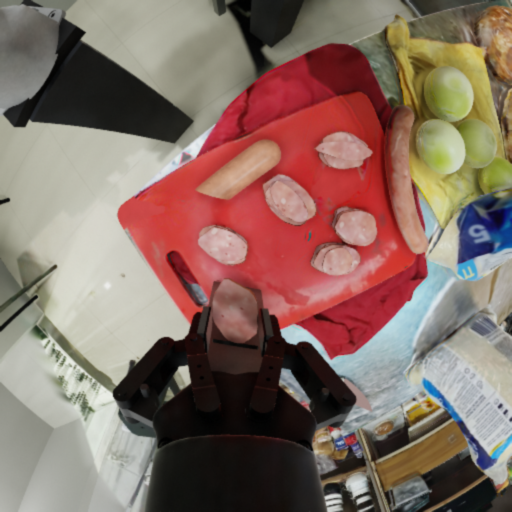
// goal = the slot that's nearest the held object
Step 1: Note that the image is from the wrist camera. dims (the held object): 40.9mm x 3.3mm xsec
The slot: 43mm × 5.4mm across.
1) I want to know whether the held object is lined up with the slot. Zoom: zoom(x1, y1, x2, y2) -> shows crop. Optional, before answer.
zoom(170, 270, 290, 390)
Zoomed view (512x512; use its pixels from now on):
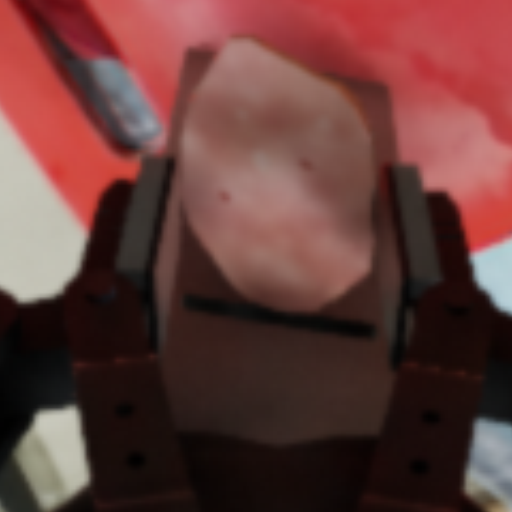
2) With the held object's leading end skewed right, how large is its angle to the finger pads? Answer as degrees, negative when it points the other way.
4
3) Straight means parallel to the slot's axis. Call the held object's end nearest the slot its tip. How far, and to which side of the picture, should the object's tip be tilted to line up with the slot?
13° to the left
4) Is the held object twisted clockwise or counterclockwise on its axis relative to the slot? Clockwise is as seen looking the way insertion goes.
clockwise
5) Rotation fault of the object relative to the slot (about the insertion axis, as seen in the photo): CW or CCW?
CW
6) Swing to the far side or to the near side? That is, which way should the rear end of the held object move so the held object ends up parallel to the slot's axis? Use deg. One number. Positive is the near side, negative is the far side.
-3
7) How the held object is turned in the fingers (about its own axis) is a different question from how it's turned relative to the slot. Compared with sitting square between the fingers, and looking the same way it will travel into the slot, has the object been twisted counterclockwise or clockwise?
clockwise
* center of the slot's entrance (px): [280, 318]
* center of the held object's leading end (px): [283, 309]
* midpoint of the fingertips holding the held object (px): [279, 214]
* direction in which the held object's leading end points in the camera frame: [0.00, 0.93, 0.38]
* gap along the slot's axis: 4 mm
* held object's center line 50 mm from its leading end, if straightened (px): [333, 111]
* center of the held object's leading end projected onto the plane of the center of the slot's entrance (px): [279, 323]
